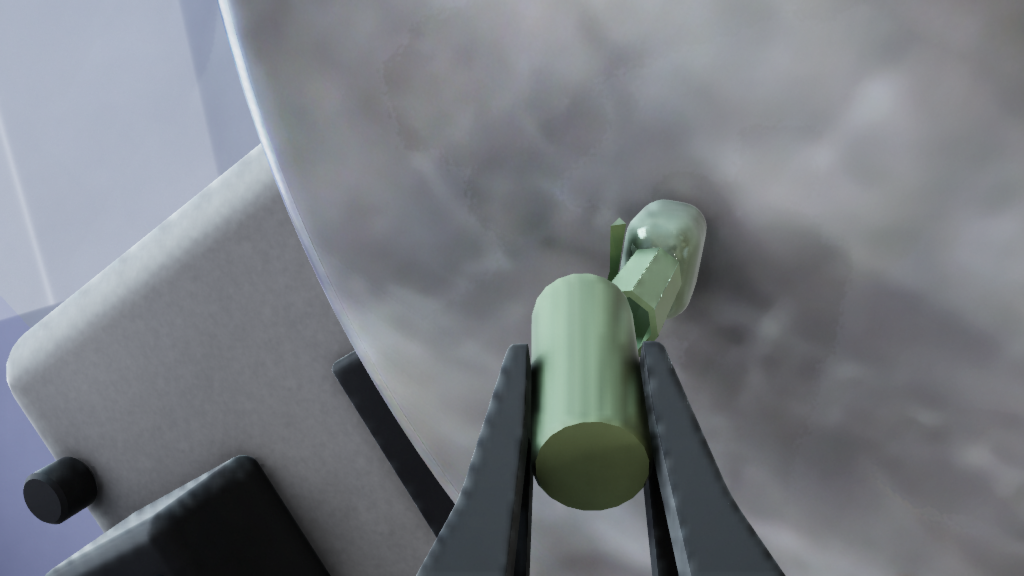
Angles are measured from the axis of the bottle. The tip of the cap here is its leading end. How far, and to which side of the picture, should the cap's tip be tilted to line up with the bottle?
15° to the right

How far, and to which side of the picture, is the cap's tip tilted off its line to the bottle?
15° to the left

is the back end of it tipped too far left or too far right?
right

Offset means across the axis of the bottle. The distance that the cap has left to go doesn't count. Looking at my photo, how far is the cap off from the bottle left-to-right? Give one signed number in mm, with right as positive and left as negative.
-7.1 mm

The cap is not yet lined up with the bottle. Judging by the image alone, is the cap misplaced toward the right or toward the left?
Toward the left

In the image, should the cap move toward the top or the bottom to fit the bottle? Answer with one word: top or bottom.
bottom

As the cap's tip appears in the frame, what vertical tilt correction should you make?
Tip tilted down

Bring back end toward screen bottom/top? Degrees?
Toward screen top, 10°
